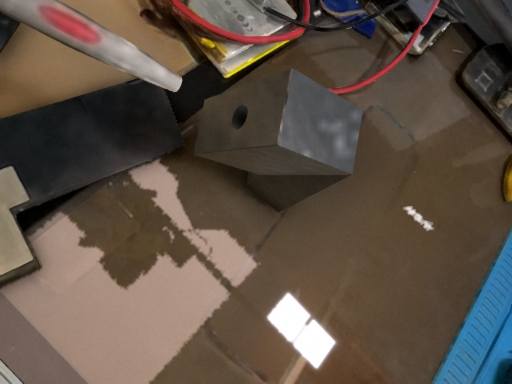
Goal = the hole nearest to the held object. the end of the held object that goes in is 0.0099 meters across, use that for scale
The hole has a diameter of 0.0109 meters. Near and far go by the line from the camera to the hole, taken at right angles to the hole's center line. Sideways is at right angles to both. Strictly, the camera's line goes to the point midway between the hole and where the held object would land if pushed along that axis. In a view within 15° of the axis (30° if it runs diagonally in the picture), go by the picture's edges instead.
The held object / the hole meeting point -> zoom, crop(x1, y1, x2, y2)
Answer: crop(70, 0, 260, 190)
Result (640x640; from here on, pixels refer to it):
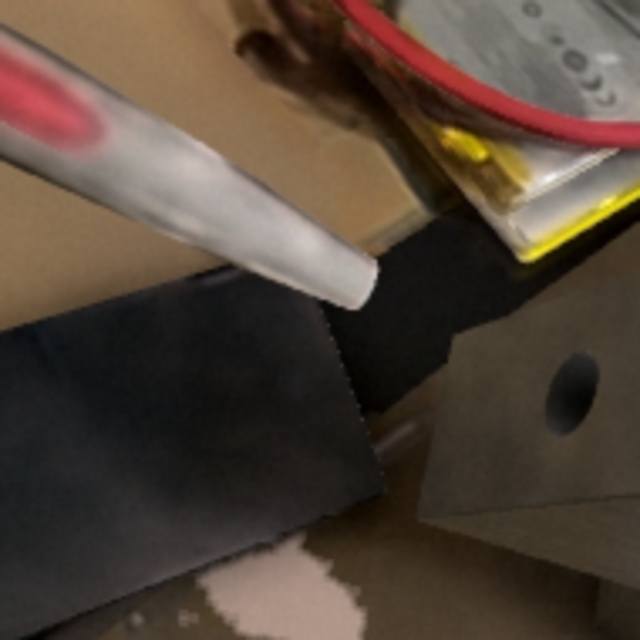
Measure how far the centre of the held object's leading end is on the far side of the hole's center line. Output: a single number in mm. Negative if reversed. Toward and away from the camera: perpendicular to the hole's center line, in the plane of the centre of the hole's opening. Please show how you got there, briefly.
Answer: Leading end at (363, 285), hole at (571, 394)
Gap along the axis ≈ 27.6 mm
Pushed straight in, it lands at (563, 372)
Its miss has a component of 15.6 px away from the camera
Scale that way ≈ 4.08 px/mm
Offset = 15.6 / 4.08 = 3.8 mm
Answer: 3.8
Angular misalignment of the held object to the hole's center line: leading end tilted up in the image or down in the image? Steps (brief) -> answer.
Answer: Leading end at (363, 285)
30 mm back along its center line: (86, 138)
If it were straight, that would be at (78, 162)
The difference has a component of 24.9 px up in the image
At about 10.76 px/mm, that's 24.9 / 10.76 = 2.3 mm
Its rear end leans asin(2.3 / 30) = 4° that way, so its leading end points down in the image
Answer: down
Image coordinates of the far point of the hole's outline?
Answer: (550, 384)
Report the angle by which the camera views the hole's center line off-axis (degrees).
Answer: 59°
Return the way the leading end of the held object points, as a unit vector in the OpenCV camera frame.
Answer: [0.74, 0.28, 0.61]
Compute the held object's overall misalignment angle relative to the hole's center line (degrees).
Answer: 4°
